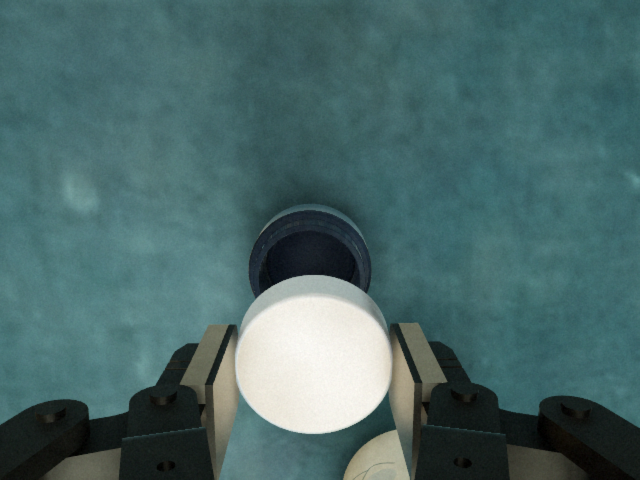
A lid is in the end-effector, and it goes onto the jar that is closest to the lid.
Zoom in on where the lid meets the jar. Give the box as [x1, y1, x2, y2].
[190, 140, 480, 430]
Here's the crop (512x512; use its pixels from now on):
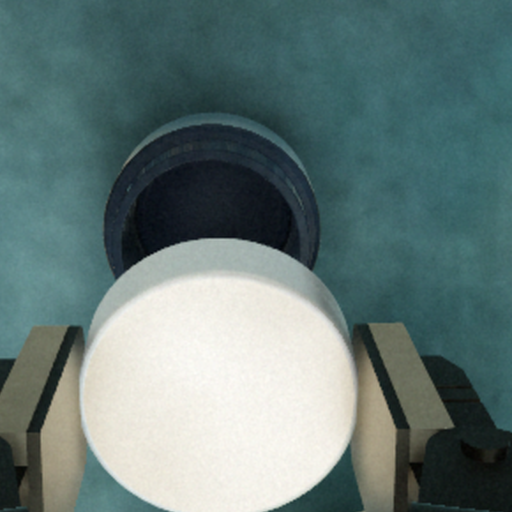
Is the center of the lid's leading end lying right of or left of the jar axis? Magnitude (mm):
right, 2.6 mm
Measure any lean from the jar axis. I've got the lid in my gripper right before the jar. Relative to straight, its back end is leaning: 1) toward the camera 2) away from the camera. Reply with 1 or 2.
2
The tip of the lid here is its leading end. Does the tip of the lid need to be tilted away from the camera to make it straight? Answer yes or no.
yes
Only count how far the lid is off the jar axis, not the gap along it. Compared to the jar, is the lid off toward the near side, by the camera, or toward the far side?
Toward the far side, 8.6 mm.
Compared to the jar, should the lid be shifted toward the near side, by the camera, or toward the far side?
Toward the near side, 8.6 mm.
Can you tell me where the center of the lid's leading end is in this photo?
(218,359)
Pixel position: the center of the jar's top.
(210,247)
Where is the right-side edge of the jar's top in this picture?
(310,254)
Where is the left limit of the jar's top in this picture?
(109,241)
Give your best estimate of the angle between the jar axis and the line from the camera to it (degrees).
15°
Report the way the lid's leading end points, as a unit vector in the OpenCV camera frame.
[-0.01, -0.33, 0.94]
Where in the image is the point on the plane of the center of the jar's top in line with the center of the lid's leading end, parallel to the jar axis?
(221,294)
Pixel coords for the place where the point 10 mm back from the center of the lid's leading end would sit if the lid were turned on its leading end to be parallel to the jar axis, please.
(217,384)
